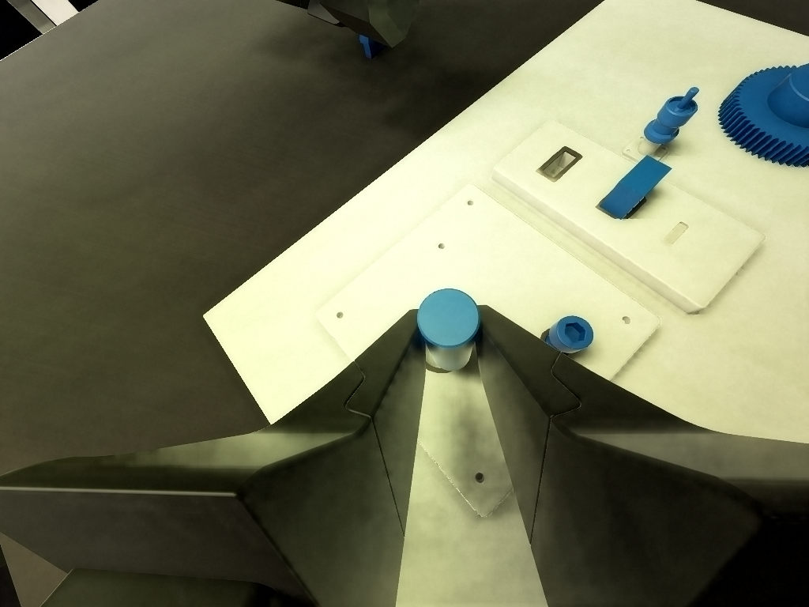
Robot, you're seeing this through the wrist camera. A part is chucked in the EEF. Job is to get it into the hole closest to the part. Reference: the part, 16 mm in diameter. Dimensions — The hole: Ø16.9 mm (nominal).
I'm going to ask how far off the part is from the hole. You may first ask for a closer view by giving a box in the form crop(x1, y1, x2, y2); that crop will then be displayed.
crop(400, 300, 510, 410)
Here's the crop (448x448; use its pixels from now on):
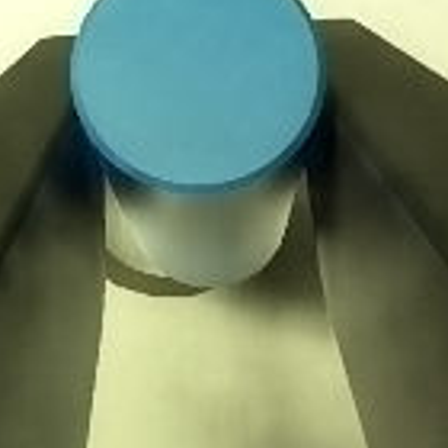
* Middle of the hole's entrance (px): (165, 196)
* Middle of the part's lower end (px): (206, 208)
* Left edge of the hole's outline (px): (87, 198)
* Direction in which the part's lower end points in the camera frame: [0.17, 0.34, 0.93]
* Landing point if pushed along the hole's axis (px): (204, 220)

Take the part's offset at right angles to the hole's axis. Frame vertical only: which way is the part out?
Toward the bottom

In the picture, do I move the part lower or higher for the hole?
Move it higher in the picture.

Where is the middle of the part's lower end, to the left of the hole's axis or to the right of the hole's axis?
Right

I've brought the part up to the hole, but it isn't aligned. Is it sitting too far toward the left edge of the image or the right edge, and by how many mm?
The right edge, 4.1 mm

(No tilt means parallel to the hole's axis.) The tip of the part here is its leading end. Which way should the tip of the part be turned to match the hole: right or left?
Left

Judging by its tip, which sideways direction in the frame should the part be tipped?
Left
